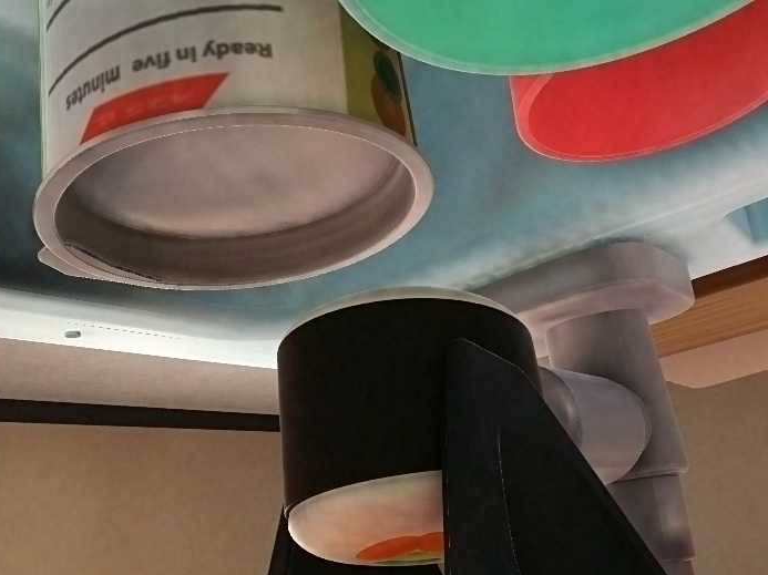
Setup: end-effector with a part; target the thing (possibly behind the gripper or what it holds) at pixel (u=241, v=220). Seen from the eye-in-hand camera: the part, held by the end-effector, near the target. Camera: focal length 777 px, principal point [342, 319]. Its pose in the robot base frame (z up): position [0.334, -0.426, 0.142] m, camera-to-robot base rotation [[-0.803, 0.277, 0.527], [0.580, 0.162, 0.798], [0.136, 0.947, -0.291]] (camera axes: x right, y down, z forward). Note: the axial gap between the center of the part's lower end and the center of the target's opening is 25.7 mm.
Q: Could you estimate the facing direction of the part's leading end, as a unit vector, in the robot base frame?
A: [0.07, 0.18, -0.98]
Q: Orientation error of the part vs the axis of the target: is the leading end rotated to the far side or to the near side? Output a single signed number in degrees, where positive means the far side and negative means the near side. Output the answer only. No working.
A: 11
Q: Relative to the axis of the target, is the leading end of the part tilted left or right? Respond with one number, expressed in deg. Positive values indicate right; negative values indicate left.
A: 2
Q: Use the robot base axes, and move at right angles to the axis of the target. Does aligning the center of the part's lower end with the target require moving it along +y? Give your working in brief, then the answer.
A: Move right ≈ -23.3 mm, along [-0.82, 0.57, 0.00]
Move to the far side ≈ 11.6 mm, along [0.57, 0.82, 0.00]
y: -23.3 × 0.57 + 11.6 × 0.82 = -3.8 mm
Answer: No
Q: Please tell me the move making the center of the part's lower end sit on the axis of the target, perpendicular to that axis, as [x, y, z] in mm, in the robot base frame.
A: [25.7, -3.9, 0.0]
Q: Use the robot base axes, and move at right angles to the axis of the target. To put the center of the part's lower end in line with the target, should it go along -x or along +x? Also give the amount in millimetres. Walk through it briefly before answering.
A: Move right ≈ -23.3 mm, along [-0.82, 0.57, 0.00]
Move to the far side ≈ 11.6 mm, along [0.57, 0.82, 0.00]
x: -23.3 × -0.82 + 11.6 × 0.57 = 25.7 mm
Answer: +x, 25.7 mm
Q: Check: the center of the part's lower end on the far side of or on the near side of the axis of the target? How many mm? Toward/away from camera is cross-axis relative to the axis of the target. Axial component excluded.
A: Near side, 11.6 mm
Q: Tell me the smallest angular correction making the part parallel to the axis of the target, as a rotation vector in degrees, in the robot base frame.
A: [-10, 4, 0]
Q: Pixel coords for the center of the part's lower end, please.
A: [403, 325]
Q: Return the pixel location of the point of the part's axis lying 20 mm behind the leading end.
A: [421, 455]
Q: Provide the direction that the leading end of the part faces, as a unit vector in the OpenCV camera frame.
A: [-0.09, -0.88, 0.46]
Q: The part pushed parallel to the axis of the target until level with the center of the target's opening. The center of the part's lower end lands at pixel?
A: [377, 170]
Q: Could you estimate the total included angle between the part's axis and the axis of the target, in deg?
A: 11 degrees
